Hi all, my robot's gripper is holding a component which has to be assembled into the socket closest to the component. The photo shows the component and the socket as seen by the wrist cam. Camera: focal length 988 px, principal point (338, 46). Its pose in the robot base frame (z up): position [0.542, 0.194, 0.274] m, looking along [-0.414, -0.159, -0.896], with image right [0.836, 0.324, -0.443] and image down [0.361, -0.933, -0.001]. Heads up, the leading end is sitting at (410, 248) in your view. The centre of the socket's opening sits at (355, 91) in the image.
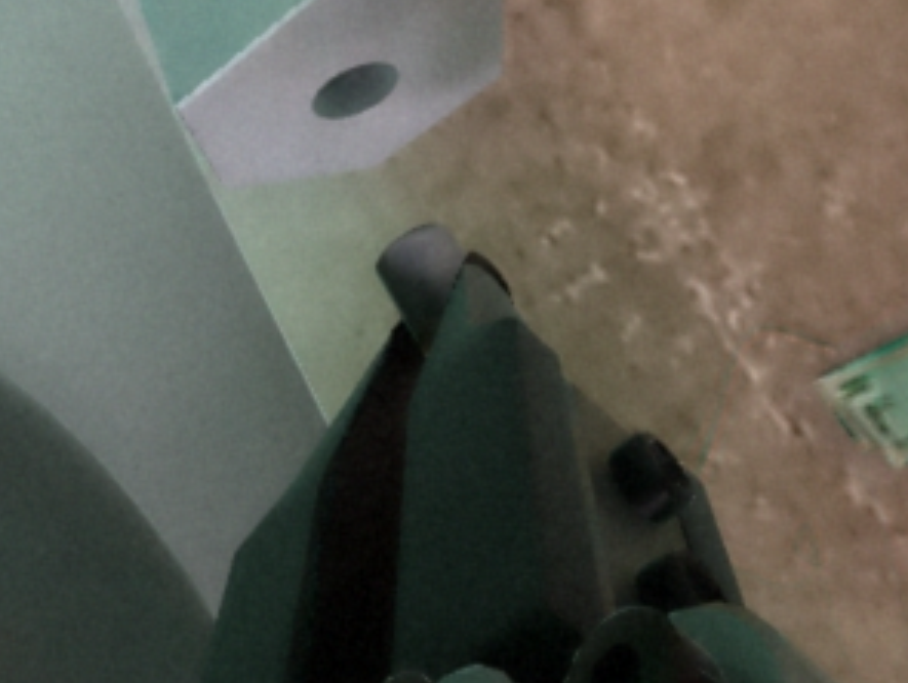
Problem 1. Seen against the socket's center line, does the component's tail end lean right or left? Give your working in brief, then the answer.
Leading end at (410, 248)
10 mm back along its center line: (458, 323)
If it were straight, that would be at (447, 330)
The difference has a component of 13.0 px right
At about 9.41 px/mm, that's 13.0 / 9.41 = 1.4 mm
Its tail end leans asin(1.4 / 10) = 8° that way, so its leading end points left
Final answer: right

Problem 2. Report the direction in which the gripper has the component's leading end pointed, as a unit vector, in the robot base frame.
[-0.87, 0.39, -0.30]

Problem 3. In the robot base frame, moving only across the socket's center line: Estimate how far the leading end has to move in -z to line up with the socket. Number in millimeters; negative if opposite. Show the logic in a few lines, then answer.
Move right ≈ 1.8 mm, along [0.61, 0.68, -0.41]
Move away from the camera ≈ -0.7 mm, along [-0.01, -0.51, -0.86]
z: 1.8 × -0.41 + -0.7 × -0.86 = -0.1 mm
Final answer: 0.1

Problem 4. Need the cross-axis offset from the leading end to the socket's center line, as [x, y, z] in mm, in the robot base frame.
[1.1, 1.5, -0.2]

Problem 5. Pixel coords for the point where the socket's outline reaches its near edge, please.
(346, 69)

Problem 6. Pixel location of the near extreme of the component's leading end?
(402, 232)

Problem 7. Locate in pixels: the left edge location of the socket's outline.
(312, 111)

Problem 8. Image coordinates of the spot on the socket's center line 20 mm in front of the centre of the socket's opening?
(421, 234)

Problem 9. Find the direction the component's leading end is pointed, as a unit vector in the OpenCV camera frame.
[-0.47, -0.68, 0.56]

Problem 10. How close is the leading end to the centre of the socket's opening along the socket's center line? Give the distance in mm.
20.7 mm

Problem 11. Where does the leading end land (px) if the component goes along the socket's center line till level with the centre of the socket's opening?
(343, 99)

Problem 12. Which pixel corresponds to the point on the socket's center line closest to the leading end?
(424, 239)
